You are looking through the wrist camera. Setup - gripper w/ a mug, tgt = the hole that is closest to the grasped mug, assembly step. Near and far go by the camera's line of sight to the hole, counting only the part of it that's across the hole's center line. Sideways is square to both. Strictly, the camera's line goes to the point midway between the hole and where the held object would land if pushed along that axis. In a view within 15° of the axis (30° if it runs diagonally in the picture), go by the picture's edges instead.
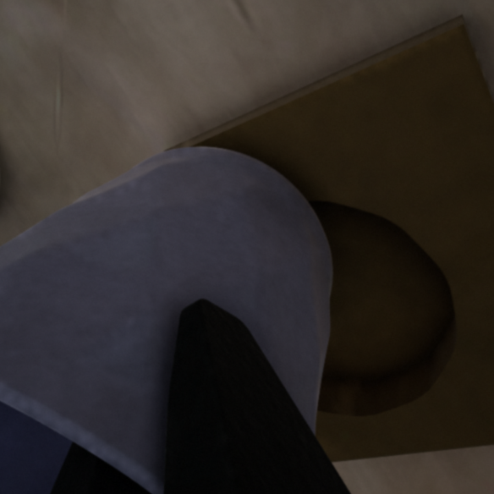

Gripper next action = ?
Swing the mug's back end 5.0 deg left, pivoting on its leading end. Move the mug 37.3 mm right and 1.3 mm to the far side. Then push it straight in.

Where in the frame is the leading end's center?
(215, 254)

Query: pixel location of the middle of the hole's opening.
(326, 315)

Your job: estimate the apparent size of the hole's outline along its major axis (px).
252 px

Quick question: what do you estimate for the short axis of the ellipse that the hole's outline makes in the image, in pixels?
204 px

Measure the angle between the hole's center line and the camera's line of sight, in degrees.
34.0 deg

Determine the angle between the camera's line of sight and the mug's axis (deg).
35.2 deg

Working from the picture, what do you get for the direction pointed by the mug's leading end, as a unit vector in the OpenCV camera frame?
[0.28, -0.41, 0.87]

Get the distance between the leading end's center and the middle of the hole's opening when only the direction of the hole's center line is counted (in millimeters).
5.7 mm

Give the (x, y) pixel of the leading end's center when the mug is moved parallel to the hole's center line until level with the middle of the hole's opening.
(222, 246)

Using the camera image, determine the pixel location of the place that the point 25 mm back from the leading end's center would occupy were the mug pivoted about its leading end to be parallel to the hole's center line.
(179, 295)

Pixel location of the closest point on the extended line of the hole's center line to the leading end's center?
(322, 325)

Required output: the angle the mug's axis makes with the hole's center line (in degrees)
5.1 deg
